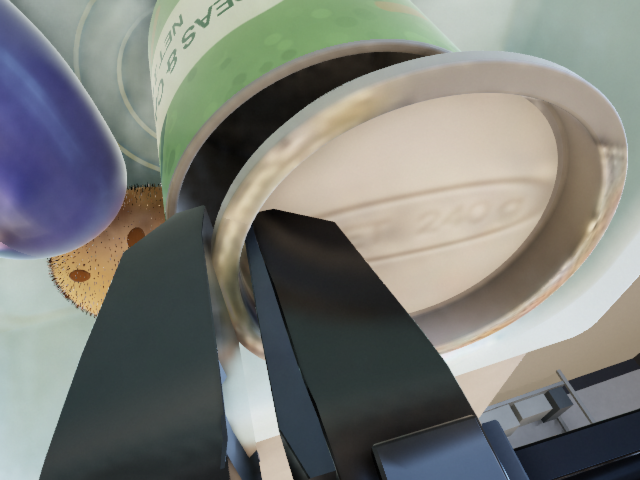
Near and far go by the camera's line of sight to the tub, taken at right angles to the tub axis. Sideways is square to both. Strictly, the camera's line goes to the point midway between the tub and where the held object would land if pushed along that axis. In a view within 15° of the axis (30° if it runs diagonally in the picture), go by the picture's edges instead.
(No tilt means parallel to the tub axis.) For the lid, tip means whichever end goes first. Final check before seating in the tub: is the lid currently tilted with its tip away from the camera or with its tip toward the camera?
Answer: It is tilted with its tip 7.3° away from the camera.

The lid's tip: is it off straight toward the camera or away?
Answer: Away, by 7.3°.

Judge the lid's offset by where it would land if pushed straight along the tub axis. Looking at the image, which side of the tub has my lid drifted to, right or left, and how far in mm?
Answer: Right, 7.3 mm

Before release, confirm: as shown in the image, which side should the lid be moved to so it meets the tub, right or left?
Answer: Left

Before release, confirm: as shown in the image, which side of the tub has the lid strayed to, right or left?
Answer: Right

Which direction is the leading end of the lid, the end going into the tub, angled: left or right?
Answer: right
